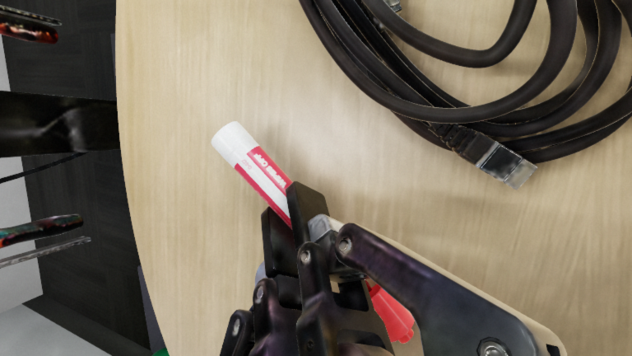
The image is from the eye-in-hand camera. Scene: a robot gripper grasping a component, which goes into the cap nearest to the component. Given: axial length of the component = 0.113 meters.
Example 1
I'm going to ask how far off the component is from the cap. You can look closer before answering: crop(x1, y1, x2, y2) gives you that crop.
crop(310, 230, 410, 330)
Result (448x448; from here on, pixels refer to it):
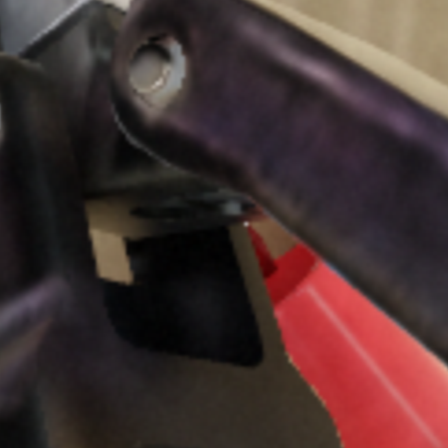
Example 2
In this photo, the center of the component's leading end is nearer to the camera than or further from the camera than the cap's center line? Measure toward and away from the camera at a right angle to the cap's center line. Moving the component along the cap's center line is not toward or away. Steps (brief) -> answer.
Leading end at (269, 271), cap at (277, 282)
Gap along the axis ≈ 2.2 mm
Pushed straight in, it lands at (281, 286)
Its miss has a component of 6.0 px nearer to the camera
Scale that way ≈ 2.44 px/mm
Offset = 6.0 / 2.44 = 2.5 mm
Answer: Nearer
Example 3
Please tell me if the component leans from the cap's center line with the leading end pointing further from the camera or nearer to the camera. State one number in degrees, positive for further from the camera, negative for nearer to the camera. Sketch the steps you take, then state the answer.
If it were straight, the component would be seen about 75° from end-on
It's seen about 66° from end-on
Its tail end leans 75 - 66 = 9° nearer to the camera, so its leading end points further from the camera
Answer: +9
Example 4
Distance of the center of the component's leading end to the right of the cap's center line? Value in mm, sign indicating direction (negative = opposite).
+0.1
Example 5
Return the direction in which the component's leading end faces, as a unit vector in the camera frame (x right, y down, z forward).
[0.68, 0.73, 0.02]
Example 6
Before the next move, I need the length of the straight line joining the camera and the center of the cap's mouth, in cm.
16.6 cm
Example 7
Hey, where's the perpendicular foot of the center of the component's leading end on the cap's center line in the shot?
(264, 267)
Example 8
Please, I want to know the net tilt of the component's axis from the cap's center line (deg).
10 degrees
